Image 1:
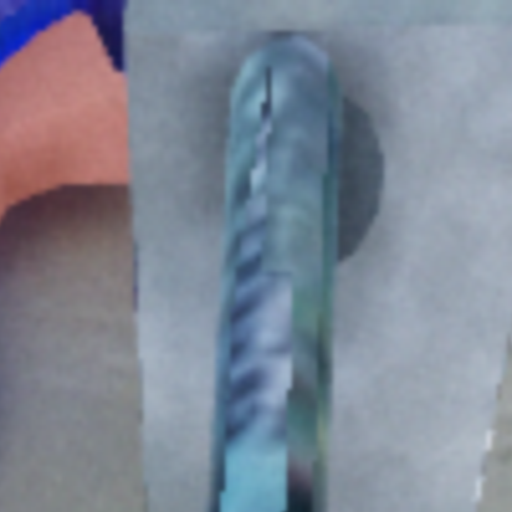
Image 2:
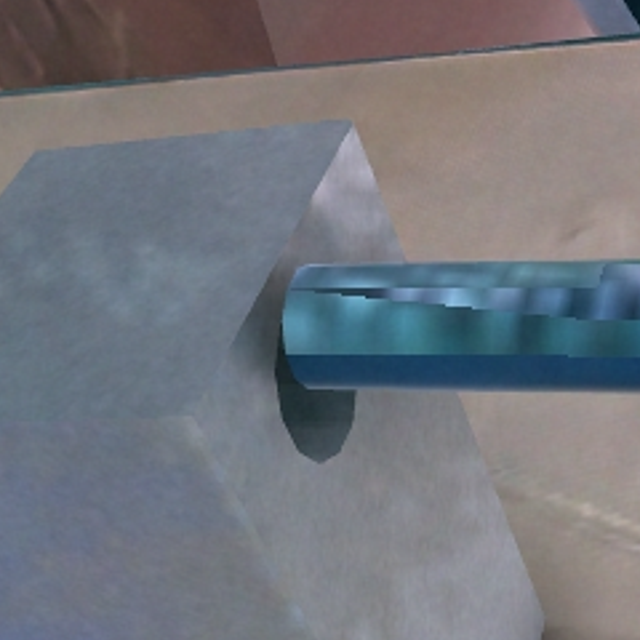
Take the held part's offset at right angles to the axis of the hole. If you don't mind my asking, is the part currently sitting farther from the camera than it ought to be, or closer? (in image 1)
closer

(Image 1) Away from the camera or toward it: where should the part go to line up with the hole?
Away from it

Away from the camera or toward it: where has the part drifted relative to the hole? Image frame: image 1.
Toward it

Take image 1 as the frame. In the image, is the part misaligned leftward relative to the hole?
Yes

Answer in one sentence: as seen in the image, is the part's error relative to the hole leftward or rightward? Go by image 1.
Its error is leftward.

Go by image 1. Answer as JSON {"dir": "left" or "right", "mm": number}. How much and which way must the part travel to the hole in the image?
{"dir": "right", "mm": 2}

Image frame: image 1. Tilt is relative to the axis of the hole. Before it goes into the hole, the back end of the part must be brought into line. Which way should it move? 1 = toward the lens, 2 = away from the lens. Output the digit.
1

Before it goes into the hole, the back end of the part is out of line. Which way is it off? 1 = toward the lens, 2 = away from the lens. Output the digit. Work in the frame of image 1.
2
